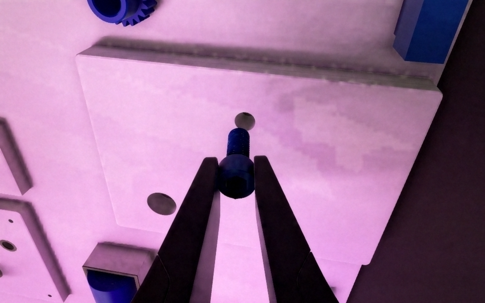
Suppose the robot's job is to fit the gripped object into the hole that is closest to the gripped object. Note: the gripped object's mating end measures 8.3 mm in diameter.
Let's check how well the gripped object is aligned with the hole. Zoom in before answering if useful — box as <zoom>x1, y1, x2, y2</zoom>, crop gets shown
<zoom>160, 70, 300, 210</zoom>
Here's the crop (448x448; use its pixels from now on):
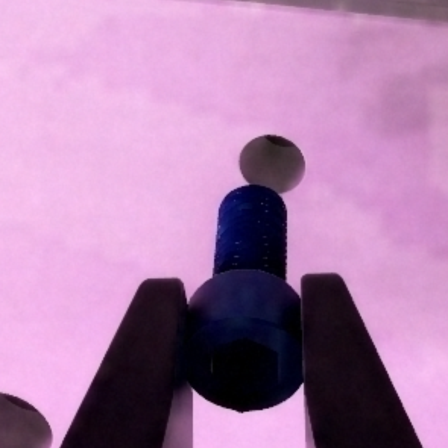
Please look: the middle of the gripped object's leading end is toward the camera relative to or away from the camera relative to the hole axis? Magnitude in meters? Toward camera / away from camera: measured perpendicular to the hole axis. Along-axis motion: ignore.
Toward, 0.0028 m
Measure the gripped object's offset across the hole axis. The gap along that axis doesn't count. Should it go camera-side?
No.
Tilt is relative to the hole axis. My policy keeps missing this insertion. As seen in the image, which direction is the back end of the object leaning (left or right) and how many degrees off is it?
Right, 7 degrees
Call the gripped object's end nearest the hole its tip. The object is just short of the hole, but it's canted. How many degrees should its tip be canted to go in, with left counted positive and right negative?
-7°
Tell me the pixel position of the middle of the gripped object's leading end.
x=252, y=210
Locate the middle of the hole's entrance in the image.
x=272, y=165
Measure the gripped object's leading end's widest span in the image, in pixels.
68 px
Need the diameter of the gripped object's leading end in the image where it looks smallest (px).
57 px
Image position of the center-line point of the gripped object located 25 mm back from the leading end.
x=243, y=343
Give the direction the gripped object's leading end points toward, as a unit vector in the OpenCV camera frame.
[0.03, -0.58, 0.81]
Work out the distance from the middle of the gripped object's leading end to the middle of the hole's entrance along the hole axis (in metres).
0.0169 m
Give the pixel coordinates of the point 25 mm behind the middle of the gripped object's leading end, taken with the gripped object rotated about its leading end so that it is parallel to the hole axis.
x=212, y=337
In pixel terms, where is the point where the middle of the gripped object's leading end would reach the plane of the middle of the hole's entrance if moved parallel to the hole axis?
x=273, y=146
